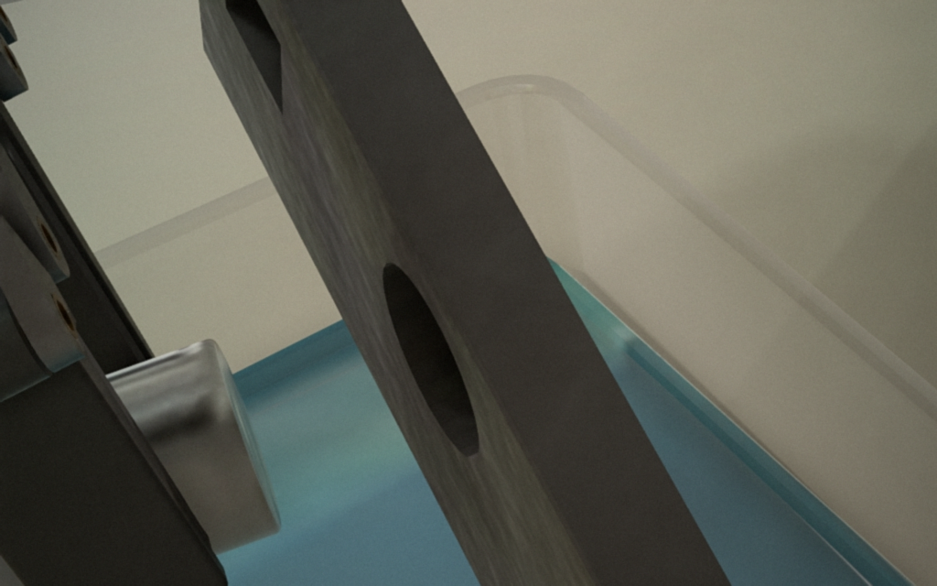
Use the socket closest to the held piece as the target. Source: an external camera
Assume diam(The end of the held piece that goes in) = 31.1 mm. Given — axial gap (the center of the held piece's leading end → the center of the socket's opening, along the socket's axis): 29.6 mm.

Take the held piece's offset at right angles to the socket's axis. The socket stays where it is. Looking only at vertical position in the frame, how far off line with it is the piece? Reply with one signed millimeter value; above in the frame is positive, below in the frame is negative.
+1 mm

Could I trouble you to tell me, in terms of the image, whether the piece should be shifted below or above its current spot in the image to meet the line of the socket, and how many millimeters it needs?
Below, 1 mm

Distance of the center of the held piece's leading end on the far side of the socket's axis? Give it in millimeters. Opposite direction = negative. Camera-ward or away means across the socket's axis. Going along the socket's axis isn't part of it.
2

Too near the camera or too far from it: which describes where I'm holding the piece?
Too far from it.

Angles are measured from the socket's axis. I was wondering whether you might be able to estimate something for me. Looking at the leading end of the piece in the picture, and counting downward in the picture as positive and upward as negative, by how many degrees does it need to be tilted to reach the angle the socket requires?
-4°

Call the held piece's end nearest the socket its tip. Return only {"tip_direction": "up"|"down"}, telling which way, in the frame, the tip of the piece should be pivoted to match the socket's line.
{"tip_direction": "up"}

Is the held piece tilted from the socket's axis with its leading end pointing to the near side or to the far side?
Near side

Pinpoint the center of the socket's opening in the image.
(429, 360)

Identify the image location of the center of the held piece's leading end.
(248, 434)

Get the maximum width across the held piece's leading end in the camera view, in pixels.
206

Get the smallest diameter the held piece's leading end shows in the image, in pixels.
14

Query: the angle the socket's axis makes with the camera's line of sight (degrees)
78

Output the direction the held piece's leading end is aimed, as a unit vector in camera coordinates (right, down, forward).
[0.94, -0.33, 0.06]

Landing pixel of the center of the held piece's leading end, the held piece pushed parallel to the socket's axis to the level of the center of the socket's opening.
(424, 355)

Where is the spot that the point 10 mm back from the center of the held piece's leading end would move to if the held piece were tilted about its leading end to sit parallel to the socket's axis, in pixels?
(187, 461)

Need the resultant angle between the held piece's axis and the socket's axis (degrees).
11
